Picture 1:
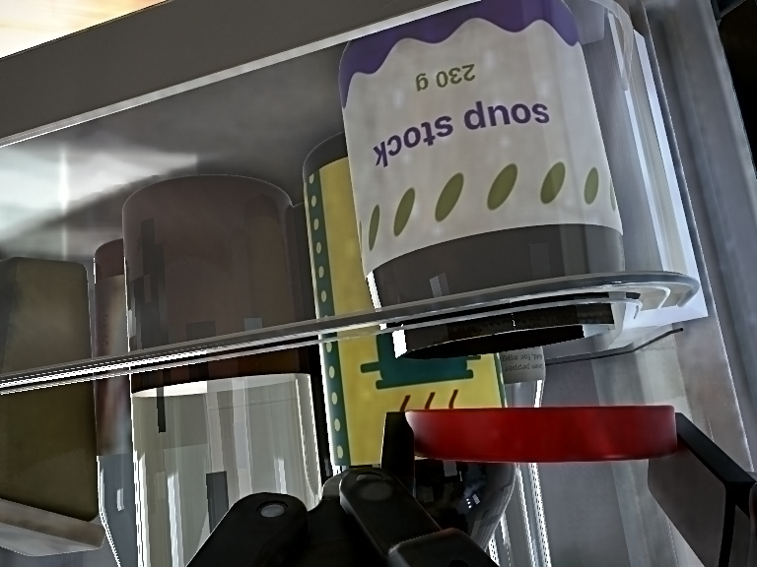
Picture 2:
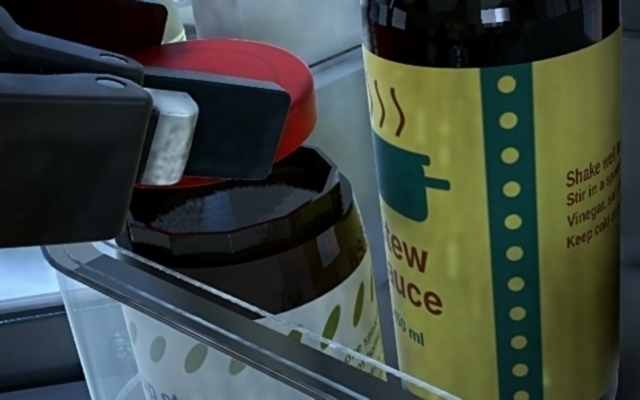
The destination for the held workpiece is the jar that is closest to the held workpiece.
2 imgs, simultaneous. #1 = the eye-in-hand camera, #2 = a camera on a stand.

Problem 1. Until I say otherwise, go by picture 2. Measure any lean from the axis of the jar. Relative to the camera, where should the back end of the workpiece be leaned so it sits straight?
Away from the camera
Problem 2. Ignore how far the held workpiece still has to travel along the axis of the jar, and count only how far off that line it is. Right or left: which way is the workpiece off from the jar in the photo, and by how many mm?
Left, 6 mm
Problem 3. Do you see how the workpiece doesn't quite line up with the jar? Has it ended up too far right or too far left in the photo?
It's ended up too far left.
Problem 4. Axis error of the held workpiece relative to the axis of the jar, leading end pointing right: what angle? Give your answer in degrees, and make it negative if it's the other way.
-2.1
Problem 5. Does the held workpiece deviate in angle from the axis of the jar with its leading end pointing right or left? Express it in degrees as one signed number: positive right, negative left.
-2.1
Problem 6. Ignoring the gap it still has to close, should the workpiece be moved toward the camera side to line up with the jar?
Yes
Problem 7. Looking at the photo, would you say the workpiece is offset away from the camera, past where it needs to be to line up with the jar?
Yes
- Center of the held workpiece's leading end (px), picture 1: (533, 407)
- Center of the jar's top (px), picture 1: (504, 344)
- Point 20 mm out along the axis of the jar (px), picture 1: (516, 421)
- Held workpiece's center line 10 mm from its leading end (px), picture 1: (535, 448)
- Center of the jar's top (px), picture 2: (228, 181)
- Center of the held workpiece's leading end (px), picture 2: (192, 124)
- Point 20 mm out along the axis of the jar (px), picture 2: (215, 111)
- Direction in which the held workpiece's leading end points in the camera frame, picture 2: [0.07, 0.85, 0.52]
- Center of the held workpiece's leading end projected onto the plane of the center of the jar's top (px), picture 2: (204, 183)
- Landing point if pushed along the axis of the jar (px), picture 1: (522, 340)
